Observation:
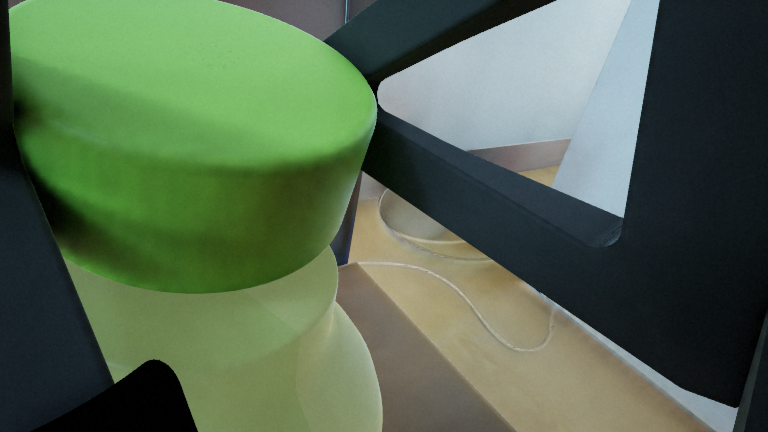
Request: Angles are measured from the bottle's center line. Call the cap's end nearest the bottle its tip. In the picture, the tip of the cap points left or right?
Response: left
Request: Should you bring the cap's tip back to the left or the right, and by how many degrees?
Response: The right, 5°
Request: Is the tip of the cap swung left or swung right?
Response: It's swung left.
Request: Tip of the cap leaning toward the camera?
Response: No
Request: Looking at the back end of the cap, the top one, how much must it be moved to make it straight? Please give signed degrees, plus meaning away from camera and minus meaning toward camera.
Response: +10°
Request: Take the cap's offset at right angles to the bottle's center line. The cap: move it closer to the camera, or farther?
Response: Closer
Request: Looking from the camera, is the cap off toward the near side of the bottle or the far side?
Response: Far side
